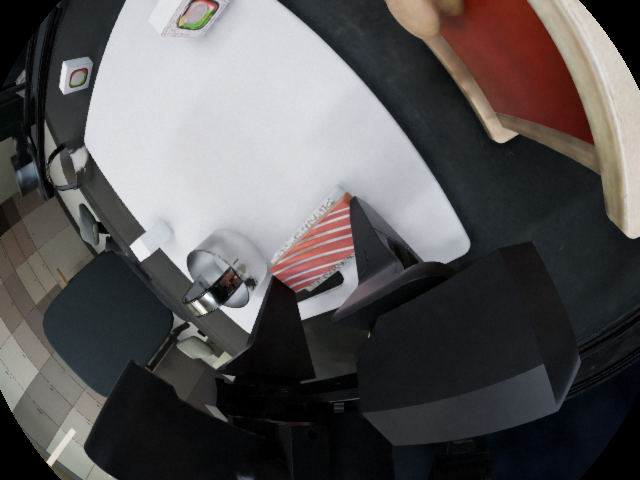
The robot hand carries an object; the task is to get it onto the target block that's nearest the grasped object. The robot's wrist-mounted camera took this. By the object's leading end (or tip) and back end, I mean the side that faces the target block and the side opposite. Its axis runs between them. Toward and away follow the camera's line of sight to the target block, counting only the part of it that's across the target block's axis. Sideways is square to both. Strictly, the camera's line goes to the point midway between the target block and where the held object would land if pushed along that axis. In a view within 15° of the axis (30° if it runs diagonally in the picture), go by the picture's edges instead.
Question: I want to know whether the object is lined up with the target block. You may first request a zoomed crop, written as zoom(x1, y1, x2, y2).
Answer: zoom(230, 100, 450, 320)
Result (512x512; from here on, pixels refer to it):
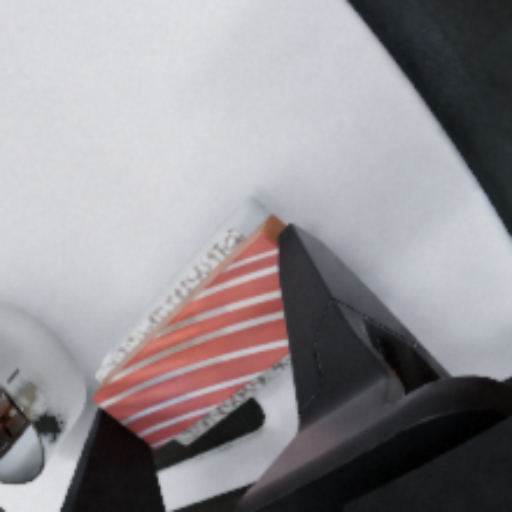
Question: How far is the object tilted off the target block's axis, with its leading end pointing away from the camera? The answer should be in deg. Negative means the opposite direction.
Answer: -1
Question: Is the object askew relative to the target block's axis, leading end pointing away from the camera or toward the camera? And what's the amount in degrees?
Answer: 1 deg toward
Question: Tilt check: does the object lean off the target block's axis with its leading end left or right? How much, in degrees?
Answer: 2 deg left
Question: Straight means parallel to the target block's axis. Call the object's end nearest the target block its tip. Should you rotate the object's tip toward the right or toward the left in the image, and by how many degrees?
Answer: Toward the right, 2°
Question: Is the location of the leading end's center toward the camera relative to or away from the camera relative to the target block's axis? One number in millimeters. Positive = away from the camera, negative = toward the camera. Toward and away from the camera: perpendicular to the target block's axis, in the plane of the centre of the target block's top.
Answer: -9
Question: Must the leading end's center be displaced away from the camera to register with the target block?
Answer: Yes
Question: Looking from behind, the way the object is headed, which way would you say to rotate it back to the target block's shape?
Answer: Counterclockwise.
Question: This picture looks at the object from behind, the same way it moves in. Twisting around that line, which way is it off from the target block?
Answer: Clockwise.
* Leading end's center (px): (212, 335)
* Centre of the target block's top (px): (204, 354)
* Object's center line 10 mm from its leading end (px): (201, 359)
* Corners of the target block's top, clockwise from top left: (230, 222), (346, 324), (185, 449), (91, 377)
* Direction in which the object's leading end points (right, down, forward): [0.26, -0.57, 0.78]
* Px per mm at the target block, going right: 3.7
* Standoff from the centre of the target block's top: 3 mm
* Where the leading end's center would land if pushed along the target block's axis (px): (215, 330)
